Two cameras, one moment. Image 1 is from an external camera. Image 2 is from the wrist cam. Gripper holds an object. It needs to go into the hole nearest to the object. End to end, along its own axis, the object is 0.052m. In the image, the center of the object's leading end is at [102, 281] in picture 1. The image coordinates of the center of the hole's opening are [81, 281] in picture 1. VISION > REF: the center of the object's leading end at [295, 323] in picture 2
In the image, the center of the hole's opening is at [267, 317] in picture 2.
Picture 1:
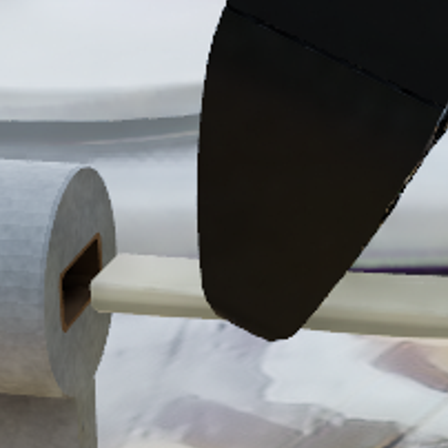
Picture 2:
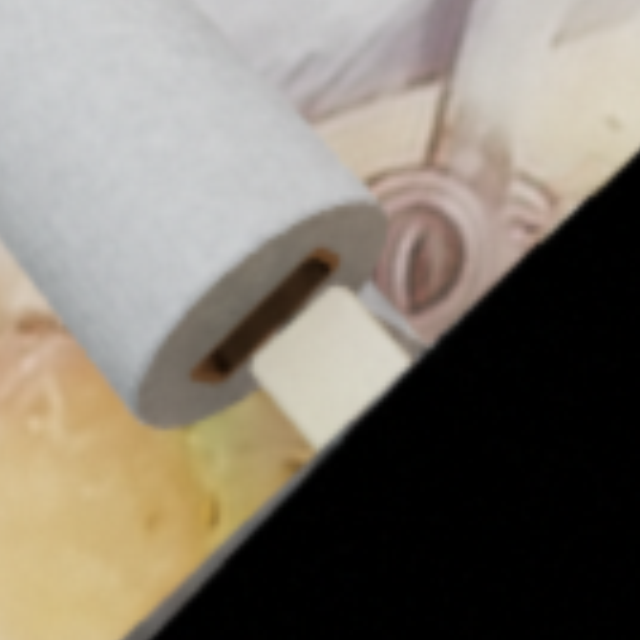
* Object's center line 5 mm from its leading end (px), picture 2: [328, 363]
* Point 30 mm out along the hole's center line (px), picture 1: [310, 298]
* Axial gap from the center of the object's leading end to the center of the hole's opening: 2.3 mm
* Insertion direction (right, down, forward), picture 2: [-0.63, -0.63, 0.45]
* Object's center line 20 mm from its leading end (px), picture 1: [253, 293]
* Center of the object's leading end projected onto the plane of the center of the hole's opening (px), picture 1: [85, 280]
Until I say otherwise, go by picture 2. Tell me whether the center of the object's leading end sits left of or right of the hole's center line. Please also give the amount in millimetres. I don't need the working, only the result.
1.6 mm right
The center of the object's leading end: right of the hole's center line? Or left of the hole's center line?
Right
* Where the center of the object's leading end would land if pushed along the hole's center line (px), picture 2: [281, 306]
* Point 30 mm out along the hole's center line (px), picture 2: [481, 572]
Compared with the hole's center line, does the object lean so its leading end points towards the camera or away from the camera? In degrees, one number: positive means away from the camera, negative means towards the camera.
-0.3
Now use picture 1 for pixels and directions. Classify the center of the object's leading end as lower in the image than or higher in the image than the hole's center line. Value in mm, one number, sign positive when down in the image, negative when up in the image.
-0.3
